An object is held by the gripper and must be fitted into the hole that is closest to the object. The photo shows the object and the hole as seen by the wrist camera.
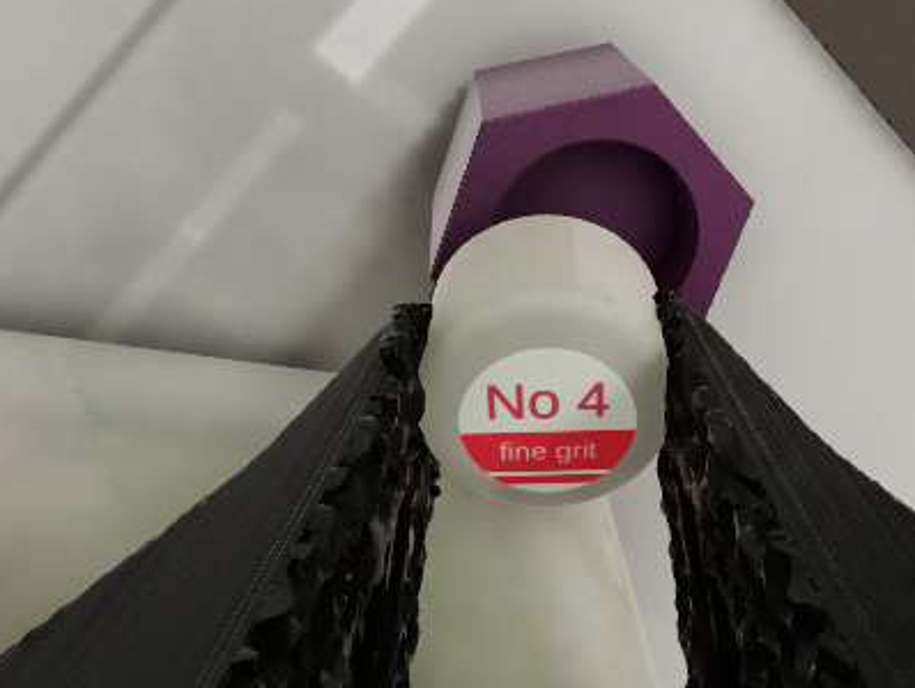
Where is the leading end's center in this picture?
[546, 315]
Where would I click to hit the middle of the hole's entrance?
[595, 241]
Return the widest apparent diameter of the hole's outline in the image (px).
214 px
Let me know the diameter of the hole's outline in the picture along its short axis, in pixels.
192 px
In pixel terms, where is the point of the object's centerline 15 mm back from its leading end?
[546, 394]
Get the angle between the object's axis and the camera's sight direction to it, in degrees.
35.3 degrees
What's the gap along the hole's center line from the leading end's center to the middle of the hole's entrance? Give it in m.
0.0141 m
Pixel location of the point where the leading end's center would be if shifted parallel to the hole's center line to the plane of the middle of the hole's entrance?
[535, 266]
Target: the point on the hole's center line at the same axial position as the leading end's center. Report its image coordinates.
[614, 286]
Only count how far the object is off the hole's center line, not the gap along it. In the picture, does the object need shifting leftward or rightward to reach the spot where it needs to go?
It needs shifting rightward.
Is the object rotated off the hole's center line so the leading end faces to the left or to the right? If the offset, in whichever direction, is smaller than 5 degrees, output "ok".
Right
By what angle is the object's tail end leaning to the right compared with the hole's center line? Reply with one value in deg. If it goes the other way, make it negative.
-7.7
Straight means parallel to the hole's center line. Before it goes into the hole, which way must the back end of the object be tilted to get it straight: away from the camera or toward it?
The back end must be tilted 2.5° toward the camera.
